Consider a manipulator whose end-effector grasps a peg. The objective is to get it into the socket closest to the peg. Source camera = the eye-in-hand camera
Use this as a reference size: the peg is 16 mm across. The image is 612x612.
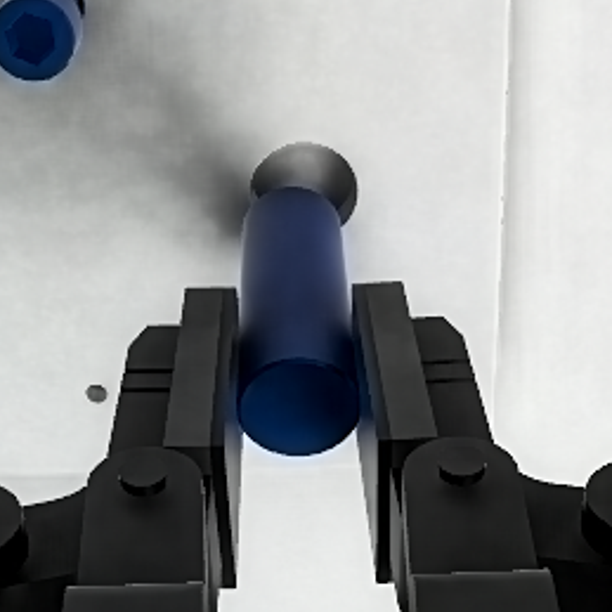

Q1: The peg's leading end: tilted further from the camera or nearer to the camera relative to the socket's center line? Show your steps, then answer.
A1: Leading end at [291, 229]
30 mm back along its center line: [295, 330]
If it were straight, that would be at [295, 318]
The difference has a component of 12.2 px further from the camera
At about 6.18 px/mm, that's 12.2 / 6.18 = 2.0 mm
Its tail end leans asin(2.0 / 30) = 4° that way, so its leading end points nearer to the camera
Answer: nearer
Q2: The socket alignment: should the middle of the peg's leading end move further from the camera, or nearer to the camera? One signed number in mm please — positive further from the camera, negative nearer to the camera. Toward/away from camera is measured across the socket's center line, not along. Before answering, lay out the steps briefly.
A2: Leading end at [291, 229], socket at [303, 193]
Gap along the axis ≈ 0.7 mm
Pushed straight in, it lands at [291, 227]
Its miss has a component of 33.8 px further from the camera
Scale that way ≈ 5.63 px/mm
Offset = 33.8 / 5.63 = 6.0 mm
Answer: -6.0
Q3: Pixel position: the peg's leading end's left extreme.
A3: [242, 231]
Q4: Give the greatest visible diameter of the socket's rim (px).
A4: 107 px
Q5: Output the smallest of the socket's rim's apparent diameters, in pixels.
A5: 97 px
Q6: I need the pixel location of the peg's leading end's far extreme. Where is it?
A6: [294, 271]
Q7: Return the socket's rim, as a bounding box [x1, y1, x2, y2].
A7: [250, 143, 356, 241]
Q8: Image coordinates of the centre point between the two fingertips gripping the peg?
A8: [297, 371]
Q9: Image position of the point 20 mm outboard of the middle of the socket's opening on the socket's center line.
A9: [307, 246]
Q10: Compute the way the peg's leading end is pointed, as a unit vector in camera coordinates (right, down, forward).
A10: [-0.08, -0.36, 0.93]
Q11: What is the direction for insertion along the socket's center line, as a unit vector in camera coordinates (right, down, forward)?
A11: [-0.08, -0.30, 0.95]
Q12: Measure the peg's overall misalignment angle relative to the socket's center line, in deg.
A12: 4°
